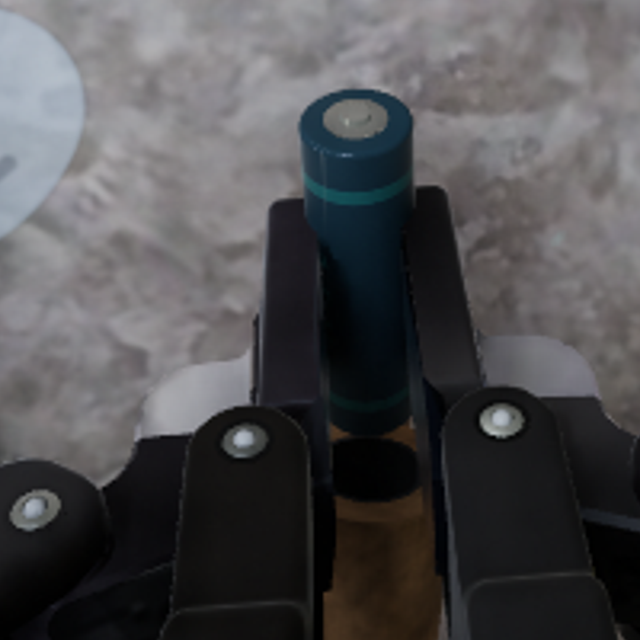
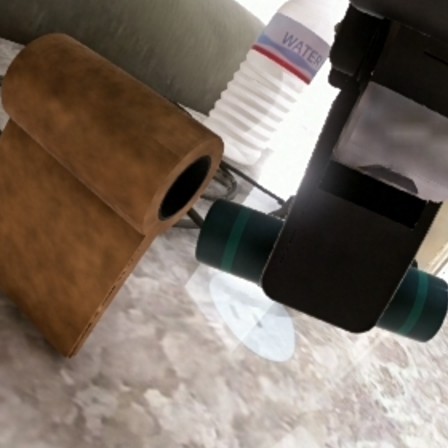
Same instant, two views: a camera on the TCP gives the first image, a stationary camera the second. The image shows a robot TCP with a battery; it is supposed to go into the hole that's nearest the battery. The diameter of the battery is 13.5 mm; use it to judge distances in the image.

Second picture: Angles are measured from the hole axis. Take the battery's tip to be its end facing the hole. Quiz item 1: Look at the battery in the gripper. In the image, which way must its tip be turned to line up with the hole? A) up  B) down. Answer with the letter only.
A

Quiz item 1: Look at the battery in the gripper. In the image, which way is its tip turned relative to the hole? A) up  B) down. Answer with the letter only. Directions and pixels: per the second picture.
B

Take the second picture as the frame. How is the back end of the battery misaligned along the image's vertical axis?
Tilted up

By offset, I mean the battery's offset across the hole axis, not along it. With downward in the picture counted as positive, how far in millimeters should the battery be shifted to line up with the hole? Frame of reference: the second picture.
-3.7 mm

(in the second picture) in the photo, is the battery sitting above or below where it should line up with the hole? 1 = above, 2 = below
2

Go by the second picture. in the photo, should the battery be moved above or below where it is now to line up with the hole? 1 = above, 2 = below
1

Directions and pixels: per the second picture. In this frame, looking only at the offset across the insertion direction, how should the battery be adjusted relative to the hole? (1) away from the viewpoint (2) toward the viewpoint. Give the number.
2
